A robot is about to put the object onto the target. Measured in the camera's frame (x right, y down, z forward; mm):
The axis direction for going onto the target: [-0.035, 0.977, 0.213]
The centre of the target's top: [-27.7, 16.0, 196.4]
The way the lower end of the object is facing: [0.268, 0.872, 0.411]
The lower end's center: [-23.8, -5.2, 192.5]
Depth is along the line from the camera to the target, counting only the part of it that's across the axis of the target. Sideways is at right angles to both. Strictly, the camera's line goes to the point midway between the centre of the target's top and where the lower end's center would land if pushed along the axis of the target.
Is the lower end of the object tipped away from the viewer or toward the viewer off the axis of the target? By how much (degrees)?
away, 11°
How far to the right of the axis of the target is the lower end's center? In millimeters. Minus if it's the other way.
3.2
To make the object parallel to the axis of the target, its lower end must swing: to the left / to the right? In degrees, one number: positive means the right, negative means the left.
-19
